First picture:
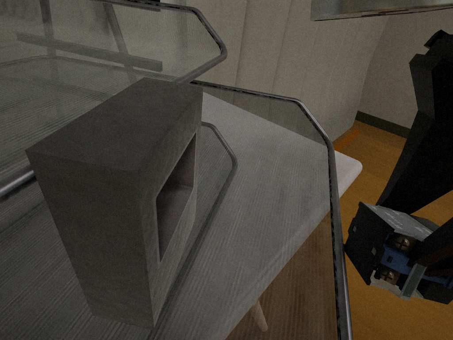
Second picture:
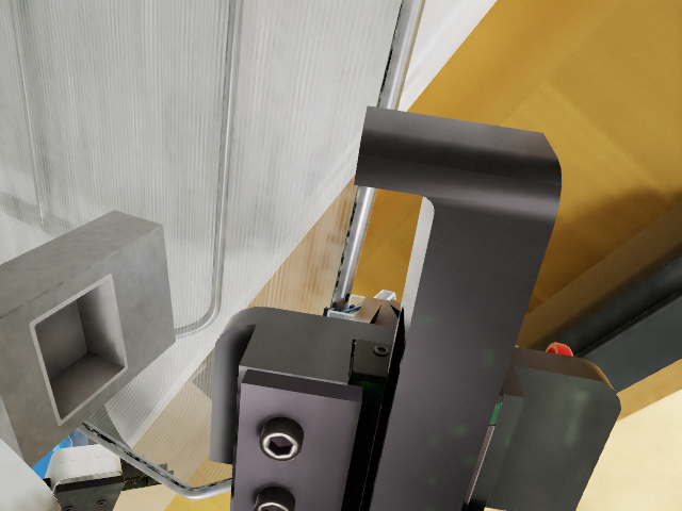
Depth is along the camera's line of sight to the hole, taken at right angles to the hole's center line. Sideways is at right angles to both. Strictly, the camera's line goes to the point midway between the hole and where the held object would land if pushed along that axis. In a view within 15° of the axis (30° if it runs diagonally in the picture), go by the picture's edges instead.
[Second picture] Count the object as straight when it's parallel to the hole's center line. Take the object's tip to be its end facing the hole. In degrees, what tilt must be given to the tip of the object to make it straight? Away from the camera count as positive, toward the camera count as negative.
+3°

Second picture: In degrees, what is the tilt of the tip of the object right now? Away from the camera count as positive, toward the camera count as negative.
-3°

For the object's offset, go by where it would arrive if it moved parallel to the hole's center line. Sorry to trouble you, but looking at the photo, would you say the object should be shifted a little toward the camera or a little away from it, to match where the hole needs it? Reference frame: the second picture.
toward

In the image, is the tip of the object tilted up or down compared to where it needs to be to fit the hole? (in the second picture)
down

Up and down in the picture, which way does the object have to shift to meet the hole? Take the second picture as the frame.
Down

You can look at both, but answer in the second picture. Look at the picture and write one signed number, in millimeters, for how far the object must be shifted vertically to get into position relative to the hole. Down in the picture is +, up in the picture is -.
+30.2 mm

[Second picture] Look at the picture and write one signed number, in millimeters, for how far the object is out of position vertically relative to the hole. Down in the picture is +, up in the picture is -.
-30.2 mm
